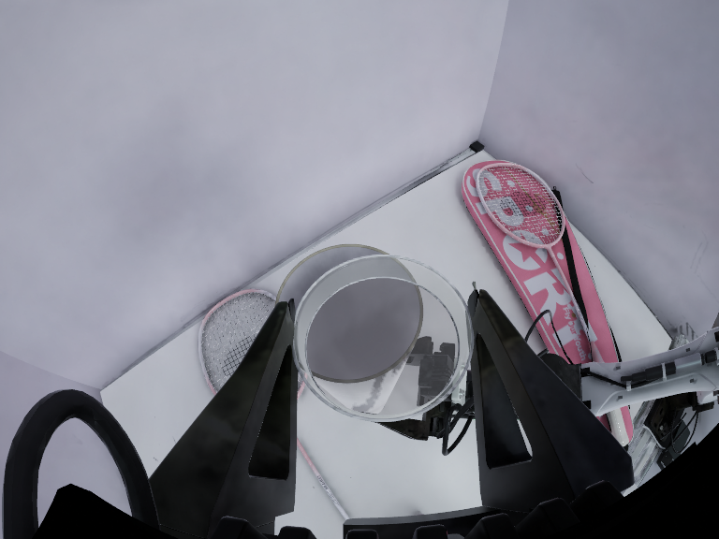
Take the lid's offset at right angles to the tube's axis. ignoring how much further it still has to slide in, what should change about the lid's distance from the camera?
make it farther
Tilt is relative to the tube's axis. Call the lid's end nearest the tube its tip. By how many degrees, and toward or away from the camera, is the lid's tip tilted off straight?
6 degrees, toward the camera.
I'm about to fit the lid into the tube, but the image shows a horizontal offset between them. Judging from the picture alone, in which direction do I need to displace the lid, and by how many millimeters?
Left, 12.9 mm.
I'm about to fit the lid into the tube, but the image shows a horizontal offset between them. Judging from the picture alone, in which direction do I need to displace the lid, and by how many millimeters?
Left, 12.9 mm.
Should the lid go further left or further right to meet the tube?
left
